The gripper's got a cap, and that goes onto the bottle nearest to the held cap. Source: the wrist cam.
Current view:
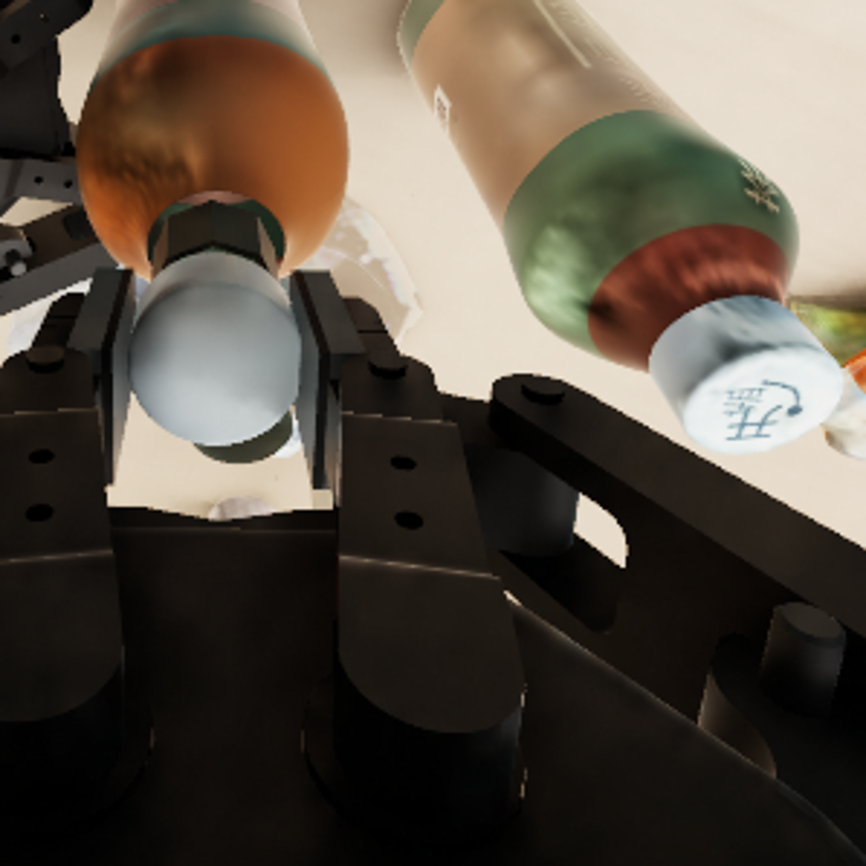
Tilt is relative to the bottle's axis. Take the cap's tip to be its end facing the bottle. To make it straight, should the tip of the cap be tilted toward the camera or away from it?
The tip should be tilted 19° toward the camera.
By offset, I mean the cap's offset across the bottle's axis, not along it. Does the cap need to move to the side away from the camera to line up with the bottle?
No
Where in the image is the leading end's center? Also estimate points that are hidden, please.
x=214, y=327
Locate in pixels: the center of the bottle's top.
x=215, y=293
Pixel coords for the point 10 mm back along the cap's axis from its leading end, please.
x=214, y=349
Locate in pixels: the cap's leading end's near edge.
x=210, y=250
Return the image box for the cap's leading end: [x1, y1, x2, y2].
[134, 250, 294, 400]
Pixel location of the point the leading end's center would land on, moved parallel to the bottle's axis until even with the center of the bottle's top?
x=213, y=306
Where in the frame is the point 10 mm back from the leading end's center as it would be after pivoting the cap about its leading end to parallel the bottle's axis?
x=215, y=365
